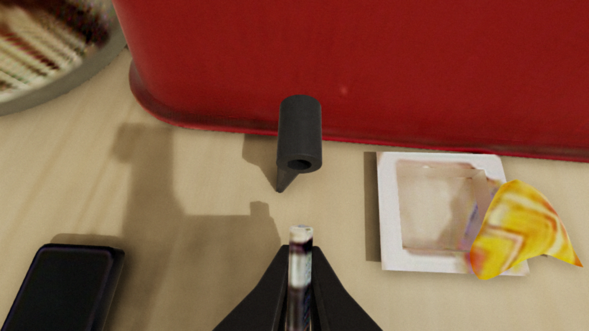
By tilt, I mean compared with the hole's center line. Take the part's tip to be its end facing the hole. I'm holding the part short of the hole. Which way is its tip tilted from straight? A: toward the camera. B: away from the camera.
A
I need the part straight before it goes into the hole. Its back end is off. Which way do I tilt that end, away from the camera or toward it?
Toward the camera.
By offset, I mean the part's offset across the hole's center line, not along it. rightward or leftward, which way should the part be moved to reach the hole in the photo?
leftward
